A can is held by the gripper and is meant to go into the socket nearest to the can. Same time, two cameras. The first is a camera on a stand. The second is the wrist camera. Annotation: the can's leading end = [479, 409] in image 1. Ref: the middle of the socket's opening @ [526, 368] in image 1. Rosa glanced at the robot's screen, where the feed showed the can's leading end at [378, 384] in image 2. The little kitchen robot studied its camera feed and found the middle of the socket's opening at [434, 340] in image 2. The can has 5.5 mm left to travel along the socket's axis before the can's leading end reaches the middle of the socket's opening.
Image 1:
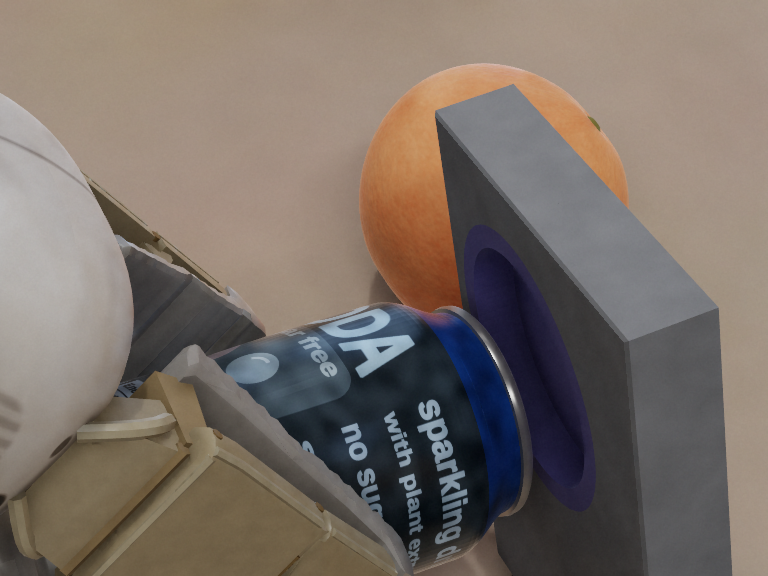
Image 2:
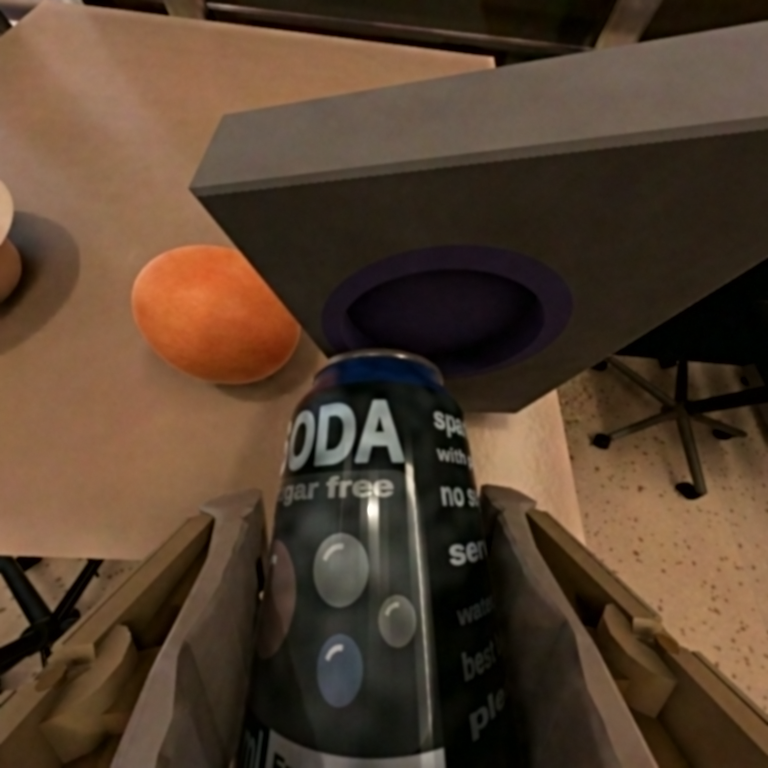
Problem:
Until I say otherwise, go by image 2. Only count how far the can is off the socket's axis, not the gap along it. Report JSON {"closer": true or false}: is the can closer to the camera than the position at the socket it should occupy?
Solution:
{"closer": false}
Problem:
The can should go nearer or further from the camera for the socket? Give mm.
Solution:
Nearer, 29.4 mm.
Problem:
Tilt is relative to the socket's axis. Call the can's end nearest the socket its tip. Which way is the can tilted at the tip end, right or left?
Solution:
Left
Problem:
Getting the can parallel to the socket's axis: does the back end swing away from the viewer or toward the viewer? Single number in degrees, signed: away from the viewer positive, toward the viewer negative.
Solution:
8
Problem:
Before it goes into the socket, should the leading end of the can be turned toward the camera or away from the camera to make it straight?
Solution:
toward
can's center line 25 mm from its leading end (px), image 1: [390, 438]
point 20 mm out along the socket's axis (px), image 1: [449, 397]
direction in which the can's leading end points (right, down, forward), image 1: [0.89, -0.27, 0.37]
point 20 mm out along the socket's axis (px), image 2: [435, 401]
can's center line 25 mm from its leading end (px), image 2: [378, 442]
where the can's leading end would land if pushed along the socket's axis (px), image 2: [378, 373]
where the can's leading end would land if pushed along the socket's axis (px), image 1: [499, 402]
